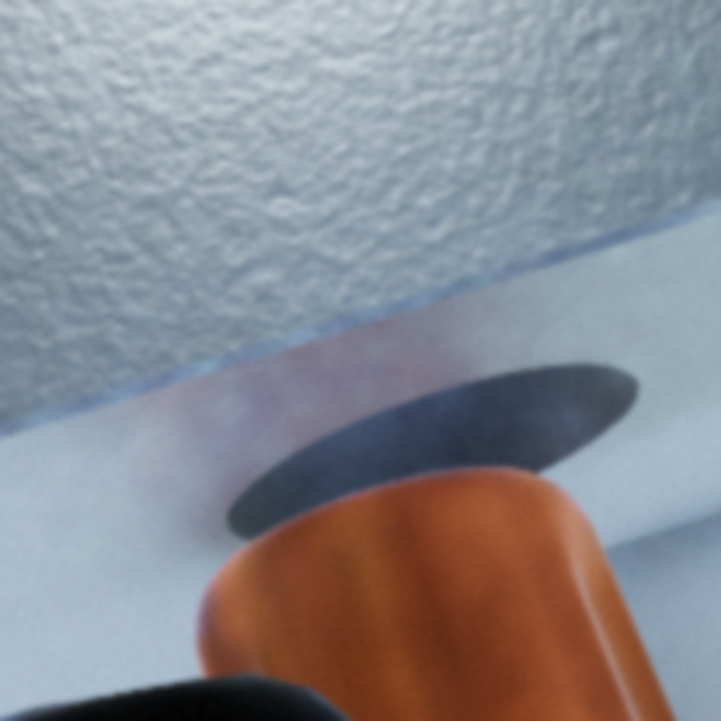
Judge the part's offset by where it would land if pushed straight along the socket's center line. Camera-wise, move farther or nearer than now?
Nearer
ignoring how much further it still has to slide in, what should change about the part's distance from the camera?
make it closer
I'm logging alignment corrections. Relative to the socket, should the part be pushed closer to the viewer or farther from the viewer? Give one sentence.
It should be pushed closer to the viewer.
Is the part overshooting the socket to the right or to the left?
left
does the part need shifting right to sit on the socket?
yes
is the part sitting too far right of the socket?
no
